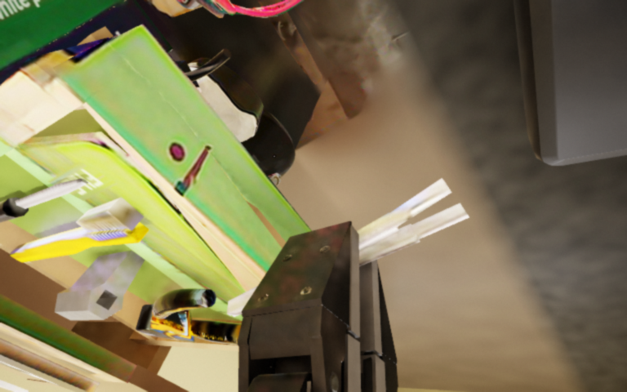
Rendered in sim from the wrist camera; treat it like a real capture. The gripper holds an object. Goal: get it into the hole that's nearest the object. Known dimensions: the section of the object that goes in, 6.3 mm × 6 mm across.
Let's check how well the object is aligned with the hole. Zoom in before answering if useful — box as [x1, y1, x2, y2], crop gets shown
[40, 132, 300, 392]
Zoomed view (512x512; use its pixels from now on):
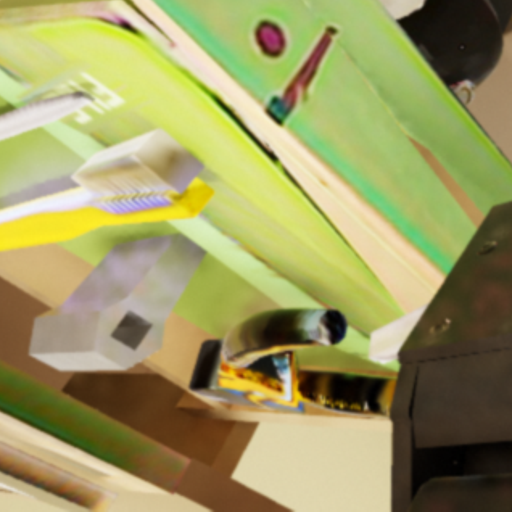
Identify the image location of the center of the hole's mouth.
[132, 330]
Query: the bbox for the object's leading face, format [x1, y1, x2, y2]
[368, 332, 383, 365]
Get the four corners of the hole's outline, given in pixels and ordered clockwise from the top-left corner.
[128, 309], [153, 324], [135, 350], [109, 336]
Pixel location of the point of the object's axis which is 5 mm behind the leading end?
[394, 340]
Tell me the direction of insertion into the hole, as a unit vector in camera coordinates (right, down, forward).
[-0.84, 0.20, 0.51]
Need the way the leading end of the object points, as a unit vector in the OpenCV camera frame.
[-0.84, 0.46, 0.28]
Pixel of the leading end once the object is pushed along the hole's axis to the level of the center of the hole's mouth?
[133, 356]
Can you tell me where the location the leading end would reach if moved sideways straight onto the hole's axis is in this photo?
[371, 313]
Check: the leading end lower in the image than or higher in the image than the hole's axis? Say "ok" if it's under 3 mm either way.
lower
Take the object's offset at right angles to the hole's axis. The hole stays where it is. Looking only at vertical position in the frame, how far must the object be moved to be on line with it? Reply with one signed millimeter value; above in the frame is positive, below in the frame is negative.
+7.3 mm
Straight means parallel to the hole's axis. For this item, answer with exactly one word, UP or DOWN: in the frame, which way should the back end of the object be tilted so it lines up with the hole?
DOWN
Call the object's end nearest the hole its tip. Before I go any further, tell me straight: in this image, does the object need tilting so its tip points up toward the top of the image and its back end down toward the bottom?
Yes
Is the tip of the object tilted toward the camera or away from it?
toward
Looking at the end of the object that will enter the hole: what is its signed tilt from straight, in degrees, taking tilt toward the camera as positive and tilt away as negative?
8.6°
